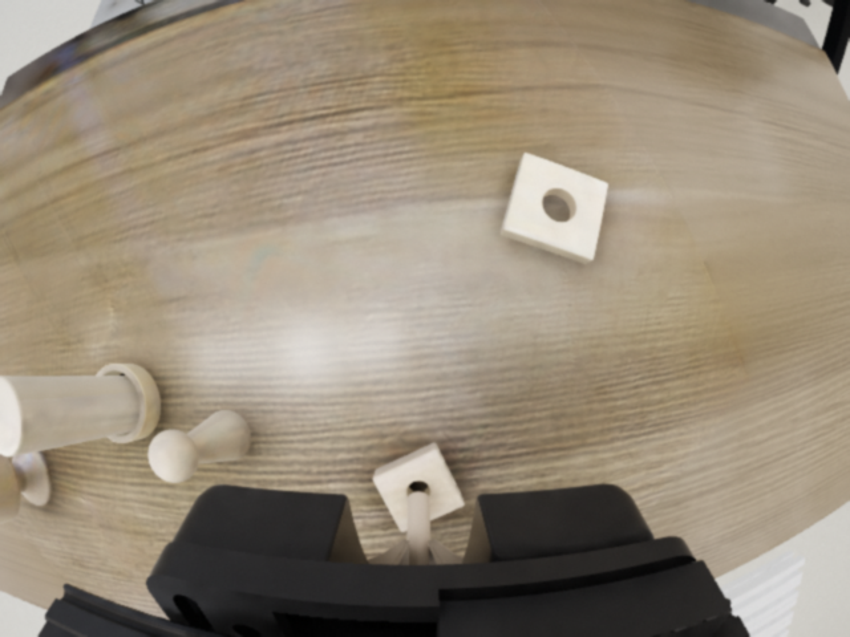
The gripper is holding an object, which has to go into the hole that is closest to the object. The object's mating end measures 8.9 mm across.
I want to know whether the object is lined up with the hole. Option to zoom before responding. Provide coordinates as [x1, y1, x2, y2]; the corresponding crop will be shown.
[360, 430, 500, 570]
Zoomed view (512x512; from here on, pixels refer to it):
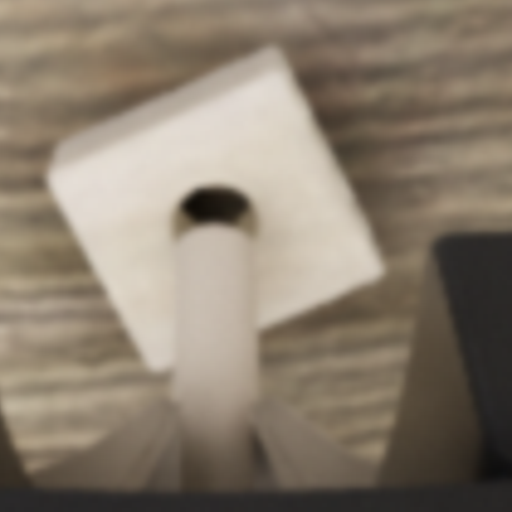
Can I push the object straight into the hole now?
Not yet. Tilt the object's tail end 33 degrees toward the viewer, pivoting on its leading end. Then slide it straight in.
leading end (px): (215, 246)
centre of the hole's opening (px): (215, 226)
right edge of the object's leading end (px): (255, 245)
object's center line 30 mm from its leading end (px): (214, 472)
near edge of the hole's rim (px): (214, 186)
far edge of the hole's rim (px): (217, 265)
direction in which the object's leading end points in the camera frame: [0.00, -0.46, 0.89]
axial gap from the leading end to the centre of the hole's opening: 6.1 mm
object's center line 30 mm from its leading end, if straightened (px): (218, 345)
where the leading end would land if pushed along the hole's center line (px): (215, 229)
